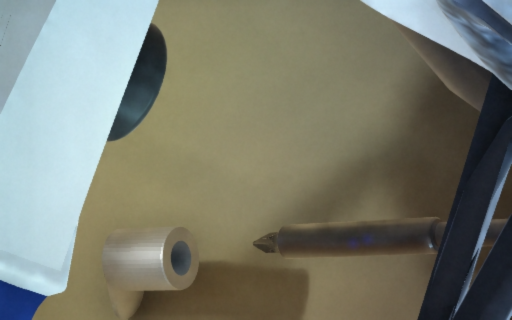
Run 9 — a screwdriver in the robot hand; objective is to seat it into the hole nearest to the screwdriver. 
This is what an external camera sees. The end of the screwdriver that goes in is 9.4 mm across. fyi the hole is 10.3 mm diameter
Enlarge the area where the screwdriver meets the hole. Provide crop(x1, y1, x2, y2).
crop(90, 60, 350, 320)
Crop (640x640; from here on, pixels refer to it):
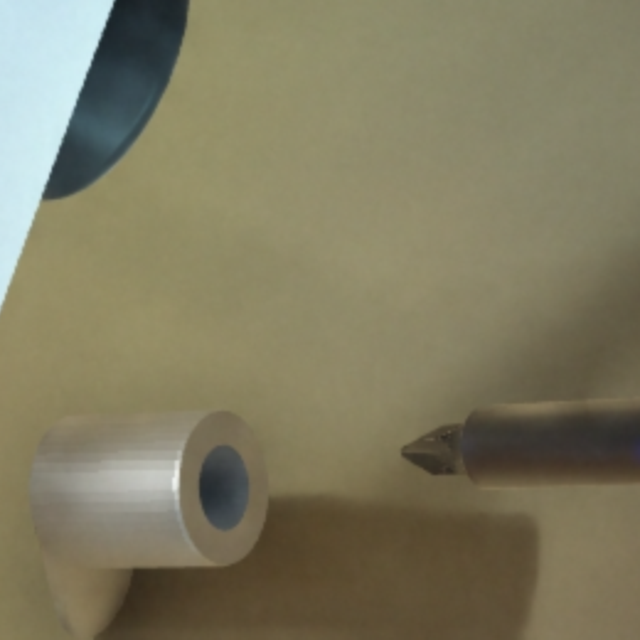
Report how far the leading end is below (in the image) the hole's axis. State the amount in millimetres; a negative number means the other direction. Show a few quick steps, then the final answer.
Leading end at (402, 451), hole at (224, 487)
Gap along the axis ≈ 29.8 mm
Pushed straight in, it lands at (190, 458)
Its miss has a component of 30.4 px toward the top of the picture
Scale that way ≈ 8.45 px/mm
Offset = 30.4 / 8.45 = 3.6 mm
So: -3.6
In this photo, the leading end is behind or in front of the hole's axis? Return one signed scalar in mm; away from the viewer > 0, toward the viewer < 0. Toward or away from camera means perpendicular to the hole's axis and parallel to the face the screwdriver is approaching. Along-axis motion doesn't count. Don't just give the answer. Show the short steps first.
Leading end at (402, 451), hole at (224, 487)
Gap along the axis ≈ 29.8 mm
Pushed straight in, it lands at (190, 458)
Its miss has a component of 33.4 px toward the viewer
Scale that way ≈ 4.97 px/mm
Offset = 33.4 / 4.97 = 6.7 mm
So: -6.7
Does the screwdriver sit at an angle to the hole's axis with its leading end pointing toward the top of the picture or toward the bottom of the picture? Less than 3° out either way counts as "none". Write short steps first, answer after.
Leading end at (402, 451)
30 mm back along its center line: (623, 441)
If it were straight, that would be at (634, 443)
The difference has a component of 2.6 px toward the top of the picture
At about 9.23 px/mm, that's 2.6 / 9.23 = 0.3 mm
Its back end leans asin(0.3 / 30) = 1° that way, so its leading end points toward the bottom of the picture
So: none
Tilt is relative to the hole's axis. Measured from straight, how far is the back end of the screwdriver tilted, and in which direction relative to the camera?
4°, toward the camera
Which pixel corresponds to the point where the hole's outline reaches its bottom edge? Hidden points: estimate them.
(225, 530)
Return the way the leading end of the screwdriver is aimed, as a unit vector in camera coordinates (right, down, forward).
[-0.80, 0.07, 0.60]
